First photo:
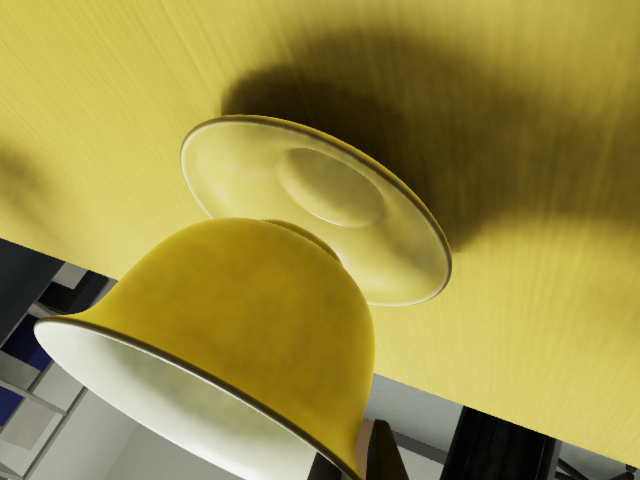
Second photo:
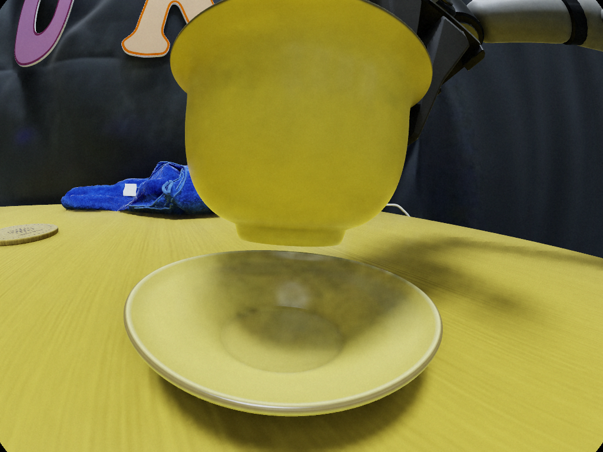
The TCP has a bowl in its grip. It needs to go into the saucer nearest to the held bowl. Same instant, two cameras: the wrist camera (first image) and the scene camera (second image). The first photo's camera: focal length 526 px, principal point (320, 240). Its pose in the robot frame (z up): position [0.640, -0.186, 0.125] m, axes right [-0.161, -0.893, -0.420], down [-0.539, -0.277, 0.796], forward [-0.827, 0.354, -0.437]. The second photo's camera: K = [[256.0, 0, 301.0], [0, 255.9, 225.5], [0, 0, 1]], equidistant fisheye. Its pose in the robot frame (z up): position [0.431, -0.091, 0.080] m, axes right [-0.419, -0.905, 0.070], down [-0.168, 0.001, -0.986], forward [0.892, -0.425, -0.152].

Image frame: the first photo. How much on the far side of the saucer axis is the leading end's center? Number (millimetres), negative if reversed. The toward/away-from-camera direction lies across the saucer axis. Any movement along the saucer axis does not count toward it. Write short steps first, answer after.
The first photo: leading end at (294, 255), saucer at (307, 228)
The second photo: leading end at (289, 240), saucer at (284, 288)
Let g be the gap along the axis, d the offset away from the first photo's camera, and s the offset to the right in the first photo
s ≈ 0.3 mm
In the first photo it looks 9.1 mm out along the axis: 0.9 g + 0.44 d = 9.1
In the second photo it looks 15.7 mm out along the axis: 0.92 g - 0.39 d - 0.02 s = 15.7
Solving: g = 13.8 mm, d = -7.6 mm
Final answer: -7.6

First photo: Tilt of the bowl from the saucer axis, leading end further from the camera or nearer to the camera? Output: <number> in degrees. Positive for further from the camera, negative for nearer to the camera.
6
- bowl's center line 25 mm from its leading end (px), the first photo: (256, 324)
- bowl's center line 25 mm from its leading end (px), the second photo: (294, 164)
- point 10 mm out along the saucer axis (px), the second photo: (286, 258)
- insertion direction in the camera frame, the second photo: [-0.07, 0.99, 0.15]
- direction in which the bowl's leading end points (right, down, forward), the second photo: [-0.07, 1.00, 0.04]
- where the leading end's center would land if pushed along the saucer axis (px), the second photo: (287, 280)
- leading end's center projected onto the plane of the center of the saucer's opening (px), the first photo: (313, 219)
